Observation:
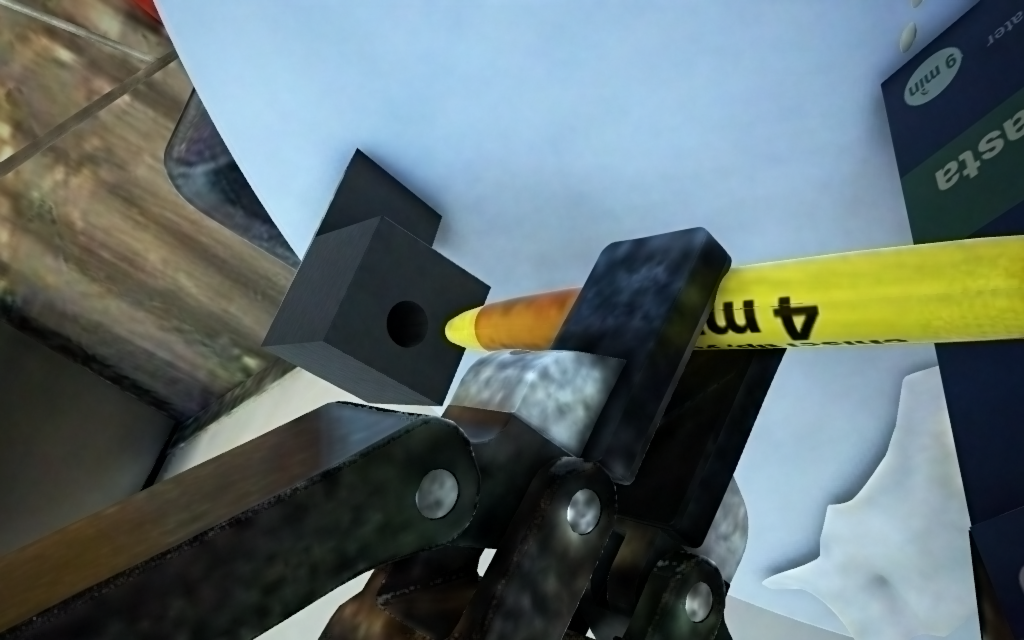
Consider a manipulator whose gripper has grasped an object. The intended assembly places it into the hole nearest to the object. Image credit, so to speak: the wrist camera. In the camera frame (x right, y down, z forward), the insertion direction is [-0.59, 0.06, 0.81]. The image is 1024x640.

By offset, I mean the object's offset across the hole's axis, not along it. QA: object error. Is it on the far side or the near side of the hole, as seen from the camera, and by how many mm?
Near side, 2.0 mm
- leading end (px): (454, 331)
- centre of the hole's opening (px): (407, 324)
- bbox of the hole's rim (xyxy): [386, 300, 428, 347]
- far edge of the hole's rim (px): (428, 322)
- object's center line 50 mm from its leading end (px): (616, 317)
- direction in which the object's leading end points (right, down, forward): [-0.59, 0.06, 0.80]
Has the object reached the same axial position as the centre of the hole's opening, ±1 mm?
no
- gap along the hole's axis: 23.1 mm
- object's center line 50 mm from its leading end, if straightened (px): (616, 316)
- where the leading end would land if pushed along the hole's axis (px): (401, 335)
